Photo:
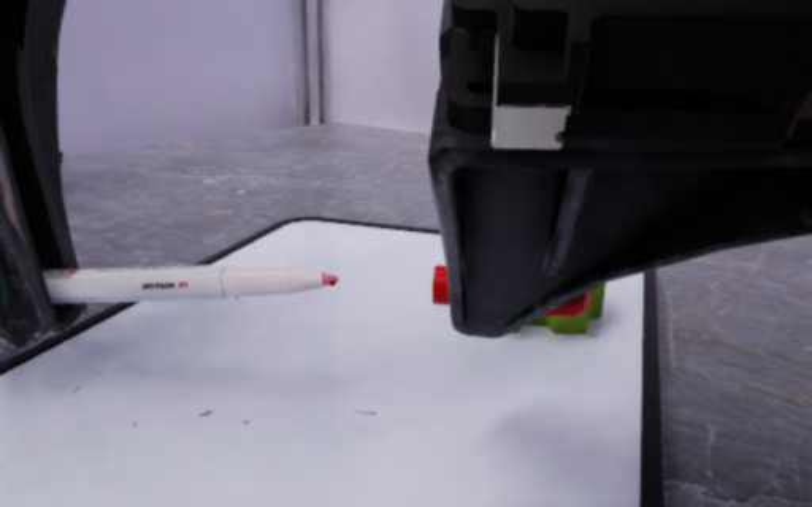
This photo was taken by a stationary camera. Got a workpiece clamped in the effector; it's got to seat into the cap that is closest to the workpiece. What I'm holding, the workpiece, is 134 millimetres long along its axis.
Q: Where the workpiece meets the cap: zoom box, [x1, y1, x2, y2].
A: [200, 90, 480, 370]
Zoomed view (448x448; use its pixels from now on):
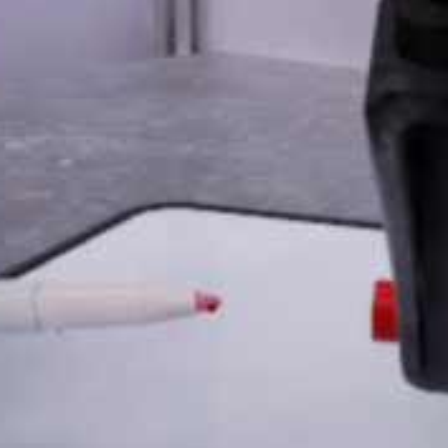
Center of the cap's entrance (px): (375, 310)
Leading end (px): (221, 302)
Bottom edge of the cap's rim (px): (373, 336)
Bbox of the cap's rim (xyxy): [372, 284, 377, 336]
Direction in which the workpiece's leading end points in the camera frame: [0.99, -0.03, -0.15]
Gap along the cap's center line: 27.8 mm
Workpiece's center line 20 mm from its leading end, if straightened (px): (112, 297)
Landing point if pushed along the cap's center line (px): (377, 310)

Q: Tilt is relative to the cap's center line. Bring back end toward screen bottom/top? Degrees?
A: Toward screen top, 4°

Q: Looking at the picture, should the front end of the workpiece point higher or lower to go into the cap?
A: lower

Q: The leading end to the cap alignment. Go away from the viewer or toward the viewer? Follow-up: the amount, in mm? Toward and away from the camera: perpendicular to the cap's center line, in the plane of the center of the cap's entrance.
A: Unclear from this view: probably between 18.0 mm toward and 1.0 mm away. I'd look again from closer, or from another side.
